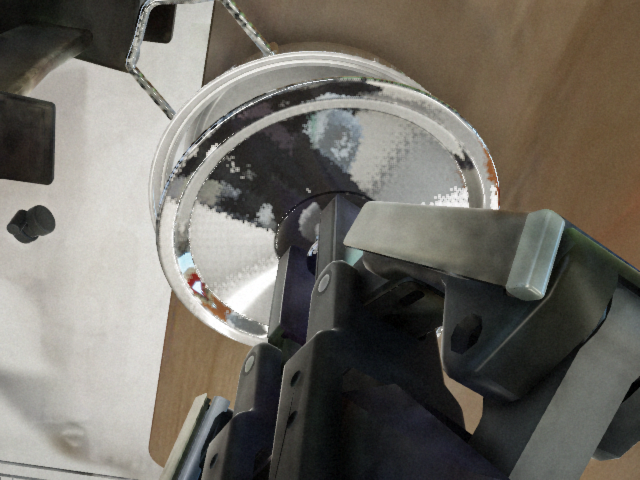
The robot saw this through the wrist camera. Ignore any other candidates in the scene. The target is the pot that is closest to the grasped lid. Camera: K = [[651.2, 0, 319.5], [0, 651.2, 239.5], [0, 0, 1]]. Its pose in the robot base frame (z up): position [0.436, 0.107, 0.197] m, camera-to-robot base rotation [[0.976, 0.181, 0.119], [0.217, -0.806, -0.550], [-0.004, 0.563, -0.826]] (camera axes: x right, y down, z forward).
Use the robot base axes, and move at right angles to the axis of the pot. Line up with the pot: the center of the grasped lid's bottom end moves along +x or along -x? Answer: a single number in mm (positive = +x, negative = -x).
-5.2
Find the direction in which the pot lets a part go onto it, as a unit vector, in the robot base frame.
[0.00, 0.00, -1.00]
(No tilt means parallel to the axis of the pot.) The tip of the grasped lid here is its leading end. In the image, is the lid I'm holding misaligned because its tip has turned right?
No
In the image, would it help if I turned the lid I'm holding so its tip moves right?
Yes
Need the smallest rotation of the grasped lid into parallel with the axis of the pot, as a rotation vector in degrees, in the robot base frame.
[-3, -10, 0]
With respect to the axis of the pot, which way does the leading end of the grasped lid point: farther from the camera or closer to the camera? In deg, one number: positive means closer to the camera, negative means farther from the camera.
5
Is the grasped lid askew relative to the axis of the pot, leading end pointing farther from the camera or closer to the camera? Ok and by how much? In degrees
5° closer
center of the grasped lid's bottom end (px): (331, 233)
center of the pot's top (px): (313, 213)
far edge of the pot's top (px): (314, 336)
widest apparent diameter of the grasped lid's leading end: 346 px
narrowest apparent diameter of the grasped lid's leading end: 268 px
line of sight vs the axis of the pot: 32°
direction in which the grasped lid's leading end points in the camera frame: [-0.15, -0.63, 0.76]
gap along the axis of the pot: 10.8 mm
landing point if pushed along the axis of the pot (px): (331, 213)
